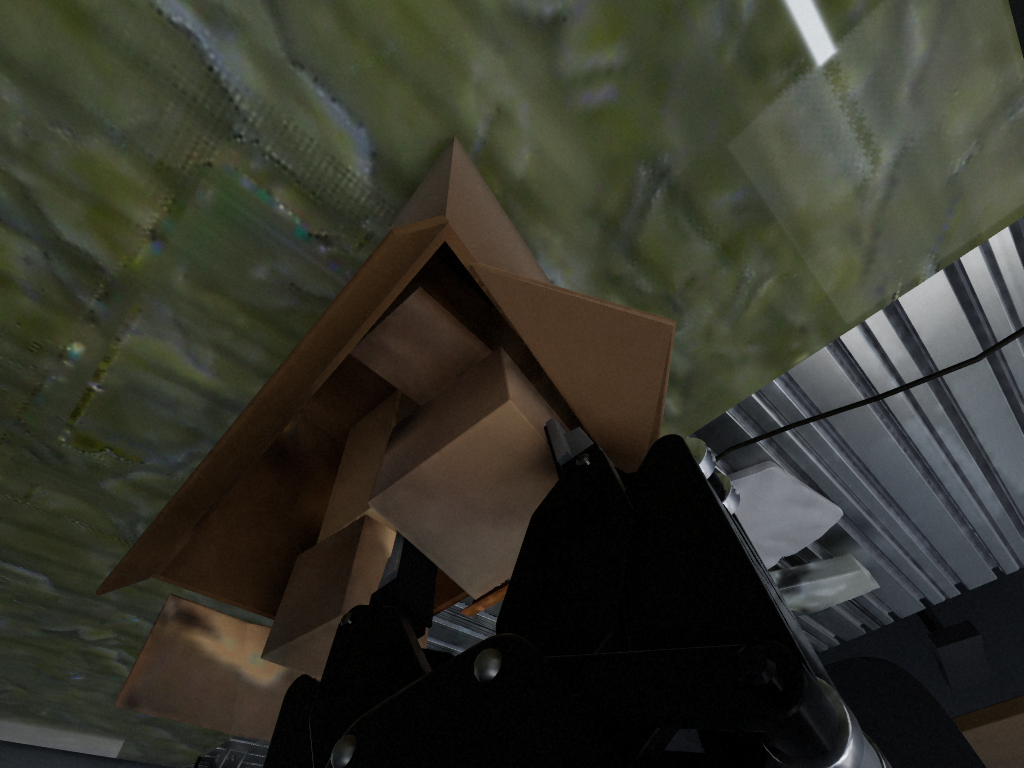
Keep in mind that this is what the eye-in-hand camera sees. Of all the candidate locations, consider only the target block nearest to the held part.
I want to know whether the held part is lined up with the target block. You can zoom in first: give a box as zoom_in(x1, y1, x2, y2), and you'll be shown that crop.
zoom_in(240, 170, 670, 600)
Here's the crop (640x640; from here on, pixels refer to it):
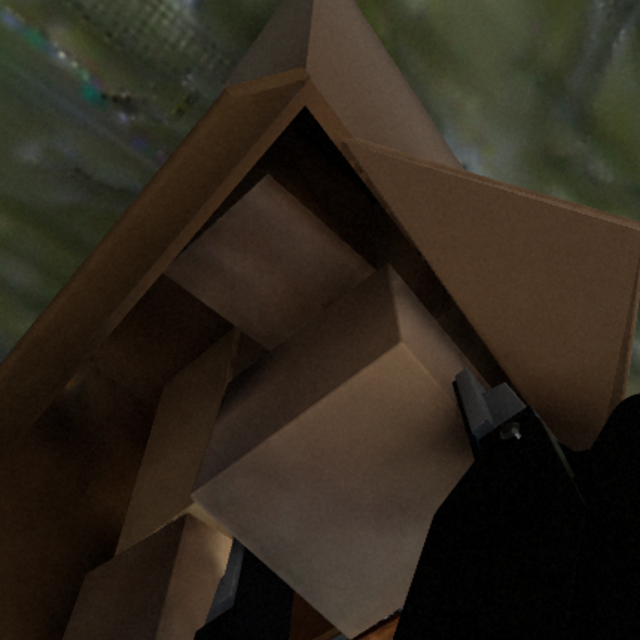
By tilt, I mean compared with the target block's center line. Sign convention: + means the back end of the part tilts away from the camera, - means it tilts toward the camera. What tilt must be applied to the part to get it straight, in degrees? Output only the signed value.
+14
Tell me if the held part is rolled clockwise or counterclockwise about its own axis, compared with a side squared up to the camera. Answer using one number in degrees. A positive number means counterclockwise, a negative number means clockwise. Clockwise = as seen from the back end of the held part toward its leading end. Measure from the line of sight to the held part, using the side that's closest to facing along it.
36
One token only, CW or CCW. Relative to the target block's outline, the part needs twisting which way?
CCW
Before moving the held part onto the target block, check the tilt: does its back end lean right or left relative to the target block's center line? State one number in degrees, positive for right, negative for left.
-1
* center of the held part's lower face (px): (367, 392)
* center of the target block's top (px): (269, 271)
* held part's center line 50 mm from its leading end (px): (372, 492)
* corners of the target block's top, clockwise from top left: (159, 272), (267, 171), (377, 270), (271, 355)
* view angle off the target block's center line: 33°
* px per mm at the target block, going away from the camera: 2.3
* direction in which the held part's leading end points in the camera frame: [-0.08, -0.38, 0.92]
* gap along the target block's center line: 64.2 mm
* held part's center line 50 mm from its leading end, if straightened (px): (374, 530)
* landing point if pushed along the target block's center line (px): (361, 276)
